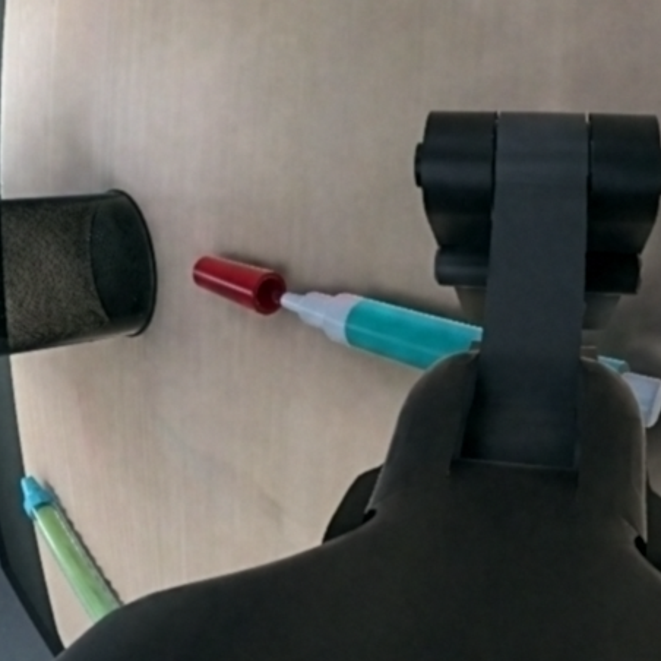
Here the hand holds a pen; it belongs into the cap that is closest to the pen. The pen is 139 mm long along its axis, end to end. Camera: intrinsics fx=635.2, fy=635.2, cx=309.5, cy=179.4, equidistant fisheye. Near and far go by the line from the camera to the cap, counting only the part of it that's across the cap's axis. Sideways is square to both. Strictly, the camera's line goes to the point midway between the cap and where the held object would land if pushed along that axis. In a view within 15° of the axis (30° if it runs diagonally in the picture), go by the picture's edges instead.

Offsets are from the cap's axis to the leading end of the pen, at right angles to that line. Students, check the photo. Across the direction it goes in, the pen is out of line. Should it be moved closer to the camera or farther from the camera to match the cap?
Farther

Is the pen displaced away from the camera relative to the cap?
No

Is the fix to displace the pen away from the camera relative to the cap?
Yes
